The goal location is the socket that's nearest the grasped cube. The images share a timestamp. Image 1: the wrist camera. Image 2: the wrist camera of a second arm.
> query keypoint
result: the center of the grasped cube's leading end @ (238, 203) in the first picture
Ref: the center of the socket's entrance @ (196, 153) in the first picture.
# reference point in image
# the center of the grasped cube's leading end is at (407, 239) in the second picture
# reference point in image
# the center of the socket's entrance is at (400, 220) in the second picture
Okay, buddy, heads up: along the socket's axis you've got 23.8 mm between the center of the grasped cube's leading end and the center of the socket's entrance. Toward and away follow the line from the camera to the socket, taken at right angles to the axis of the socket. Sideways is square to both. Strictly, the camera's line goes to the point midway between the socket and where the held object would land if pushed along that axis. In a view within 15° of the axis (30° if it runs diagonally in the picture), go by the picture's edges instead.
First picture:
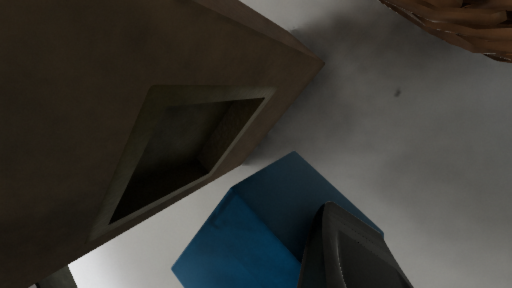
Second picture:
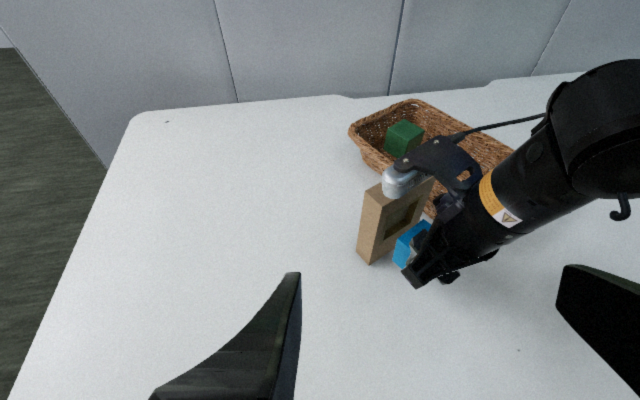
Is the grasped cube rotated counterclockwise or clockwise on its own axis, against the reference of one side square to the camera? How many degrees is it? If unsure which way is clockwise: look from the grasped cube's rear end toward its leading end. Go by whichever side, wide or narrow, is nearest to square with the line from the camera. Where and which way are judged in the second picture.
Clockwise, 34°
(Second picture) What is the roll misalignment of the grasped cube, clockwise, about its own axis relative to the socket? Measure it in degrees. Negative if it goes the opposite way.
0
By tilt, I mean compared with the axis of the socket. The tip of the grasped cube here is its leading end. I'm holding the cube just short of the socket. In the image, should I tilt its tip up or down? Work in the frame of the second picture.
Up
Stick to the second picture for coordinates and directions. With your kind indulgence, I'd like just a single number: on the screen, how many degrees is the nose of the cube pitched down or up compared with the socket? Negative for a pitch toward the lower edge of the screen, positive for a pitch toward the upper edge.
-4°
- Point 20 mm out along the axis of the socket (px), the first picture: (230, 192)
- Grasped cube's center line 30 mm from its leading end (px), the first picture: (290, 261)
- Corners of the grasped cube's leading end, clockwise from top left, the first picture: (230, 186), (294, 149), (241, 211), (169, 269)
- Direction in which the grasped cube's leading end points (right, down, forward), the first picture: [-0.69, -0.67, 0.26]
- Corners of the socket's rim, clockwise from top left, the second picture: (389, 217), (419, 198), (410, 223), (382, 241)
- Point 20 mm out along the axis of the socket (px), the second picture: (411, 230)
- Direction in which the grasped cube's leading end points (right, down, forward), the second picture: [-0.62, -0.56, 0.56]
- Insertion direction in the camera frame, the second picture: [-0.57, -0.62, 0.54]
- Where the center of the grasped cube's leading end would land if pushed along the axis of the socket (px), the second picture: (394, 227)
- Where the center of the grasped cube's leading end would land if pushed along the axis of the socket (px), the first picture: (201, 162)
